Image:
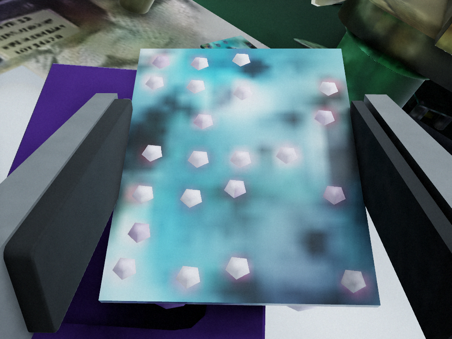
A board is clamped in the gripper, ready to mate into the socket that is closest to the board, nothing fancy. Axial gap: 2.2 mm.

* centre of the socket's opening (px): (131, 206)
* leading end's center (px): (237, 196)
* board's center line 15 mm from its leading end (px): (237, 160)
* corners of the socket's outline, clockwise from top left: (76, 111), (224, 122), (204, 334), (7, 318)
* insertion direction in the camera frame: [-0.04, 0.53, 0.85]
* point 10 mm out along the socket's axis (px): (123, 183)
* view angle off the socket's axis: 28.6°
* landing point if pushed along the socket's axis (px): (237, 201)

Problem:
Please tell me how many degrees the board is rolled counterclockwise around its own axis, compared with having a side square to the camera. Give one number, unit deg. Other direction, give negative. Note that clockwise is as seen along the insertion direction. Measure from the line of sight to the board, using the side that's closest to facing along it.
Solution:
-1.1

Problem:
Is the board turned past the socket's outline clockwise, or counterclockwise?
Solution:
counterclockwise

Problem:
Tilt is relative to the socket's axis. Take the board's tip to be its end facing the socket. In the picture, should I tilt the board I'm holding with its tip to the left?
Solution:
Yes

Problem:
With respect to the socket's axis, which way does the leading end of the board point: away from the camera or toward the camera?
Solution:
away
